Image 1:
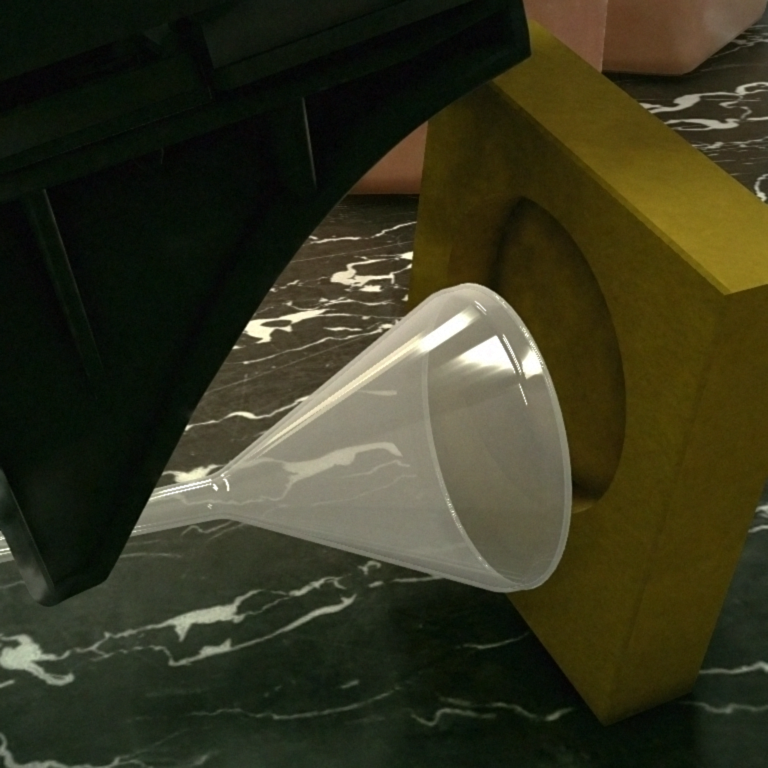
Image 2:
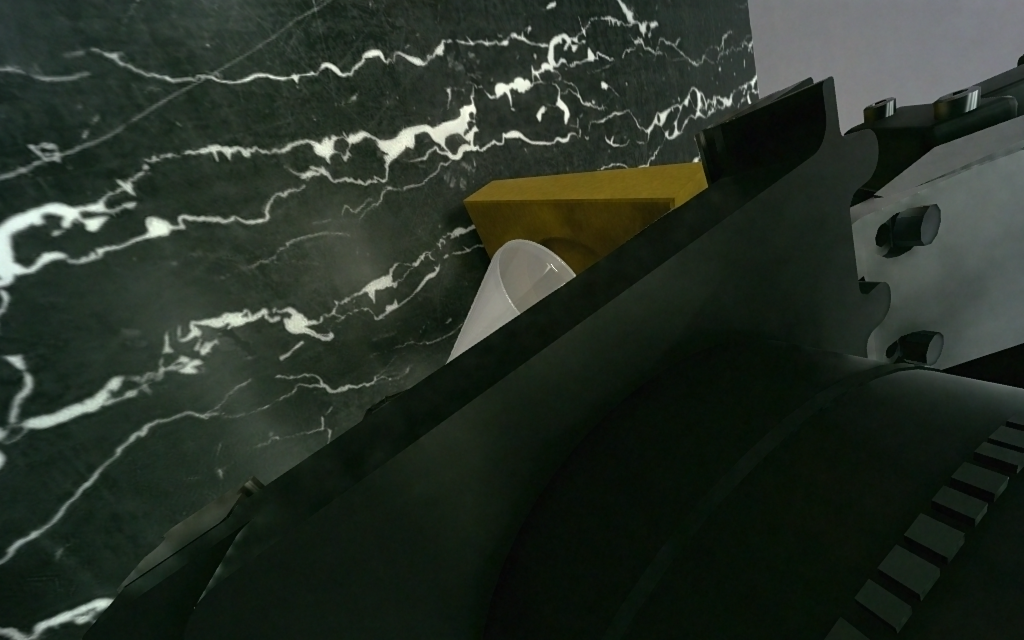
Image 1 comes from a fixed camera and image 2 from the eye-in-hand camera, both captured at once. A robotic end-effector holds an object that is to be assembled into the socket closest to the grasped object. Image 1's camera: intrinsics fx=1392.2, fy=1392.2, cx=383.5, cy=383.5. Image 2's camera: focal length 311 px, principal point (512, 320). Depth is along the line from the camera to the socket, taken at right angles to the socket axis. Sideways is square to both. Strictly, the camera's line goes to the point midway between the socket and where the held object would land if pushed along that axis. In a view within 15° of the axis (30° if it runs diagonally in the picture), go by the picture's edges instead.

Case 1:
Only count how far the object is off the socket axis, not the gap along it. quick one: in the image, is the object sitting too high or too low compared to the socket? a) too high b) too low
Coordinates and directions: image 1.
b

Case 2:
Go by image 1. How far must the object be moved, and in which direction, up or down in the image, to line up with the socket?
13 mm up

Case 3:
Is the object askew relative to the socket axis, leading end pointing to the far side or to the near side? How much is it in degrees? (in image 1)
2.2° to the near side

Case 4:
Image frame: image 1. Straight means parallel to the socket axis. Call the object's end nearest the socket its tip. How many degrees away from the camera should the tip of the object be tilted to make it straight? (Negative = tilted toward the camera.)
2.2°

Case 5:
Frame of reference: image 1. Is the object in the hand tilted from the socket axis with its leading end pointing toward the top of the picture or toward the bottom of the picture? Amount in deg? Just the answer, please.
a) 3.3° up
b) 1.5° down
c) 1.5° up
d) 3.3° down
d

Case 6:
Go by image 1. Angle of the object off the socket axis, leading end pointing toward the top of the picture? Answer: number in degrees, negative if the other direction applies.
-3.3

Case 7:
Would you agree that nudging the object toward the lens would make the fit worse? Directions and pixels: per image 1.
No

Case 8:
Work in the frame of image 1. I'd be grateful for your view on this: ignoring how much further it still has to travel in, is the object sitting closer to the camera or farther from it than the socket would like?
farther

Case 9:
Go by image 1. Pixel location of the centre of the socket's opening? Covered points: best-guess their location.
(527, 355)

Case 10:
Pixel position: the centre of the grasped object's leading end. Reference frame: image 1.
(492, 436)

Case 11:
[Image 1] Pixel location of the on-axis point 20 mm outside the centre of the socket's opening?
(434, 379)

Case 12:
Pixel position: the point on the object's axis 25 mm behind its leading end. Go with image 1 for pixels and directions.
(374, 462)

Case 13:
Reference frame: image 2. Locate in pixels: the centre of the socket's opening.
(578, 298)

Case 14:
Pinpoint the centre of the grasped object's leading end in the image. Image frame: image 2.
(541, 296)

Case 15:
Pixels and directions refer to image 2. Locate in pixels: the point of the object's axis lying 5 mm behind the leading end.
(534, 302)

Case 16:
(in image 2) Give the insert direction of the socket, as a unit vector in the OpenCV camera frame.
[0.68, -0.63, 0.37]

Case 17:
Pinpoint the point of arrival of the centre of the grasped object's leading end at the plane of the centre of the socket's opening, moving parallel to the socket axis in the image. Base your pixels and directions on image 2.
(548, 290)

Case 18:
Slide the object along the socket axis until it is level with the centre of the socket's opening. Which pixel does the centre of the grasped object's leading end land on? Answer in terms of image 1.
(514, 430)

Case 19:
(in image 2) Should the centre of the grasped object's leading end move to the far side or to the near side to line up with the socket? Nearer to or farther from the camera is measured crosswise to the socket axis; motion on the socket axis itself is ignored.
Near side

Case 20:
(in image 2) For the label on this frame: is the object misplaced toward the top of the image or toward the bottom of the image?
Top

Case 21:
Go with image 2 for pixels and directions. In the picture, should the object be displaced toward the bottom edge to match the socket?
Yes
